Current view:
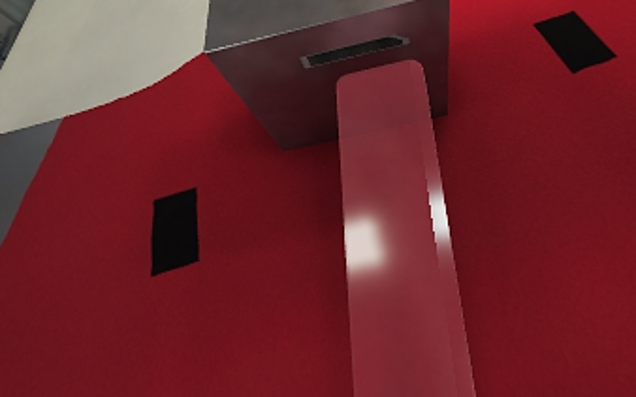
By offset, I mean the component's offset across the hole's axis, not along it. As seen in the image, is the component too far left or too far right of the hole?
Too far right

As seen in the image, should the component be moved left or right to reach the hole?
Left

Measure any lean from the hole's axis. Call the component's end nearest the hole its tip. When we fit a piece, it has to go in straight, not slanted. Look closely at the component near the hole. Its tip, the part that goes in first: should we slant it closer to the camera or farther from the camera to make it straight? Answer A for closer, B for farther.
B

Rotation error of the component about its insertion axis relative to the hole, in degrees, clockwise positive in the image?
-9

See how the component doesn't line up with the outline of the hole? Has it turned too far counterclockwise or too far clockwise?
counterclockwise

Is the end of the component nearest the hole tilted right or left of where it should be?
right

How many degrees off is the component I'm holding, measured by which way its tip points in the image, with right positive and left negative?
5°

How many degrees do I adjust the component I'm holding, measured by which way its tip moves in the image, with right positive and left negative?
-5°

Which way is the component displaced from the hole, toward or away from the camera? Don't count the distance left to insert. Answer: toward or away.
away

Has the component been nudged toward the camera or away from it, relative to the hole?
Away from it

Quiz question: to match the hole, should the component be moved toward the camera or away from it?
Toward it
